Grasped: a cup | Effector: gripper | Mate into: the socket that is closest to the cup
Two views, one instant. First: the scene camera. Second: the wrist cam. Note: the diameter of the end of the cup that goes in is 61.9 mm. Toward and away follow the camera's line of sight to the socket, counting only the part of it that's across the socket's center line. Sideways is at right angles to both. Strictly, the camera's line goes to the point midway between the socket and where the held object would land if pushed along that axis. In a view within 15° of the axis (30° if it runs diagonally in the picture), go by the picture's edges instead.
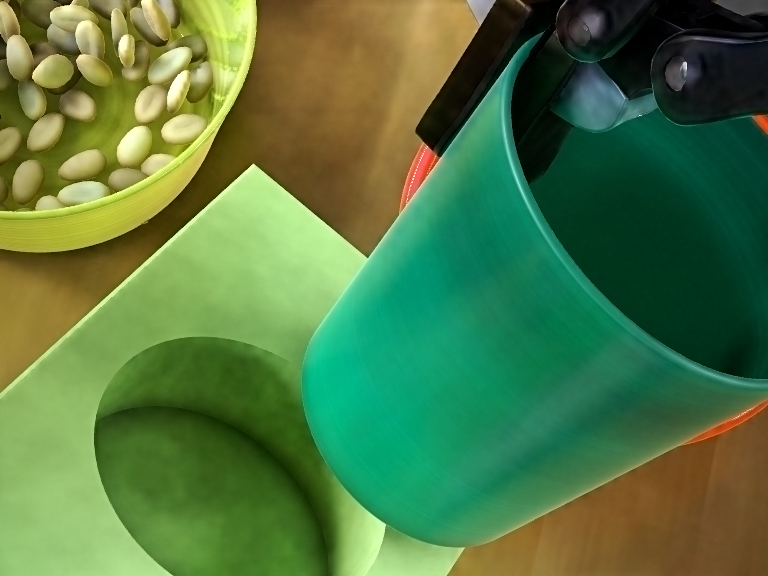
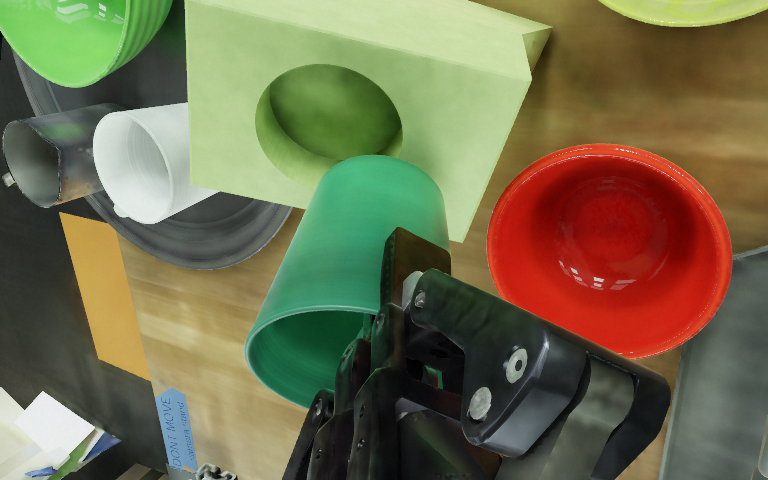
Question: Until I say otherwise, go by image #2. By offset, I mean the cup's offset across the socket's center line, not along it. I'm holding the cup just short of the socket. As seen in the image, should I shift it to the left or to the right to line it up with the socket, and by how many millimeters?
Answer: To the left, 27.4 mm

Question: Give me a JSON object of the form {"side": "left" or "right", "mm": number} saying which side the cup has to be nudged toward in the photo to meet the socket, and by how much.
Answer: {"side": "left", "mm": 27.4}

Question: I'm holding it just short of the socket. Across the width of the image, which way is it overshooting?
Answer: To the right.

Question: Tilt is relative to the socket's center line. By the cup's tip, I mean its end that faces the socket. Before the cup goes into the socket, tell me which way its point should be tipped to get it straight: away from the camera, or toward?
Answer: Away

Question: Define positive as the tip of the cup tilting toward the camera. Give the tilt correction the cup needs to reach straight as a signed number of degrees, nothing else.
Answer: -5.4

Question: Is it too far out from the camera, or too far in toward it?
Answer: Too far out from the camera, 21.1 mm.

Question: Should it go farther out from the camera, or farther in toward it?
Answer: Farther in toward the camera, 21.1 mm.

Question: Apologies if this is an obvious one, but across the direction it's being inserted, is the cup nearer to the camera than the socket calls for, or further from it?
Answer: further
